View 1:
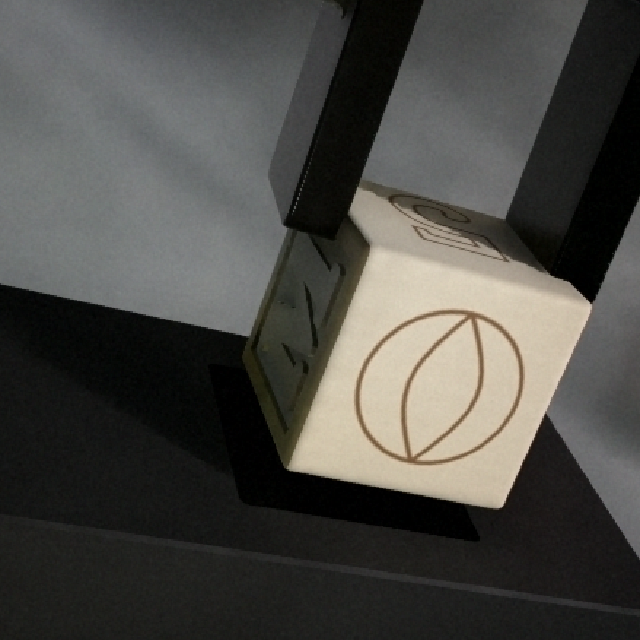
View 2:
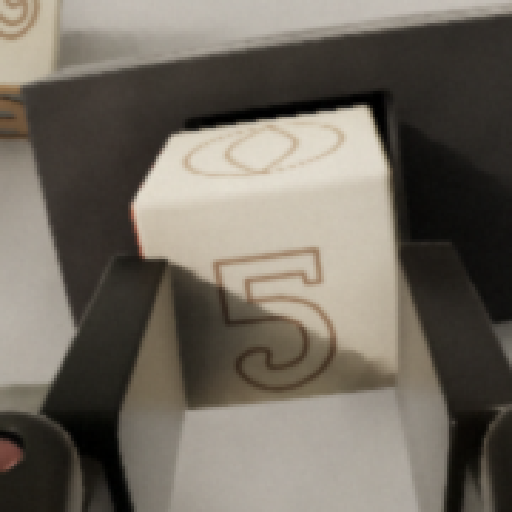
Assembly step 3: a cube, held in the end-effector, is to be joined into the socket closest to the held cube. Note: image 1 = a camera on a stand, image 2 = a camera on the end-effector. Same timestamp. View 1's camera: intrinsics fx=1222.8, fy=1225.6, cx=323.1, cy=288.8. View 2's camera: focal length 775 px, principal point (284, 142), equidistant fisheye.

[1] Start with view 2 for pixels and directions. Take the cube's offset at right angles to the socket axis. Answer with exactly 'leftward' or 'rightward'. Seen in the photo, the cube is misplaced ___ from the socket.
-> leftward
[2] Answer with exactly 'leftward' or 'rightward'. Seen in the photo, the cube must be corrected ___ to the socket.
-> rightward
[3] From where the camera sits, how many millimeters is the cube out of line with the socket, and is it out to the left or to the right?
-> 2.7 mm, to the left
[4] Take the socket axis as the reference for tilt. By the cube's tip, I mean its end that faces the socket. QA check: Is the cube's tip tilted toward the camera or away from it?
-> The tip is tilted 4° toward the camera.
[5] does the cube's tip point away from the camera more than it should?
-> no
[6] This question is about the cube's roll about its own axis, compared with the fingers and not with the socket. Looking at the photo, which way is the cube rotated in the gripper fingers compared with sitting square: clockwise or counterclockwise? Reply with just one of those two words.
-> counterclockwise
